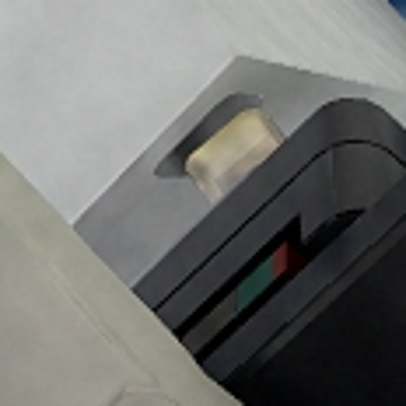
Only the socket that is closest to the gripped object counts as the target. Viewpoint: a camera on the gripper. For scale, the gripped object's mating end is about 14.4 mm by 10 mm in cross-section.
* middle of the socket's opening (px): [209, 136]
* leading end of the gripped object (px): [222, 135]
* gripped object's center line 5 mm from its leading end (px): [241, 161]
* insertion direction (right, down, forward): [-0.58, -0.67, 0.46]
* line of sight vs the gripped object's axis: 71.1°
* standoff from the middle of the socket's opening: 2.3 mm
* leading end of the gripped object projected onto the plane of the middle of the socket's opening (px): [213, 124]
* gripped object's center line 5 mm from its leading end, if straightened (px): [241, 161]
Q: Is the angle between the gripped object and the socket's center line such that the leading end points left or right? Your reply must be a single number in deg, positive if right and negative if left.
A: 1.0
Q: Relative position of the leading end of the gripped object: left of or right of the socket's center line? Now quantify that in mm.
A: right, 1.6 mm
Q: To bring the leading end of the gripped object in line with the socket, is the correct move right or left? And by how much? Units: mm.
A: left, 1.6 mm
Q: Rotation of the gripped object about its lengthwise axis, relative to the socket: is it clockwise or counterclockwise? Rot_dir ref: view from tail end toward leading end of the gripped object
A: clockwise
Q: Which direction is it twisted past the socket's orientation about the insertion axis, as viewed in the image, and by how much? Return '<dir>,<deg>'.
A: clockwise,10.4
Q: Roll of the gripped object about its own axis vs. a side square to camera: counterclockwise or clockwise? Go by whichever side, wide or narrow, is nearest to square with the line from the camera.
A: counterclockwise
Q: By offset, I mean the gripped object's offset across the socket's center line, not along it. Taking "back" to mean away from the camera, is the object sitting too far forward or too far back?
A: too far forward
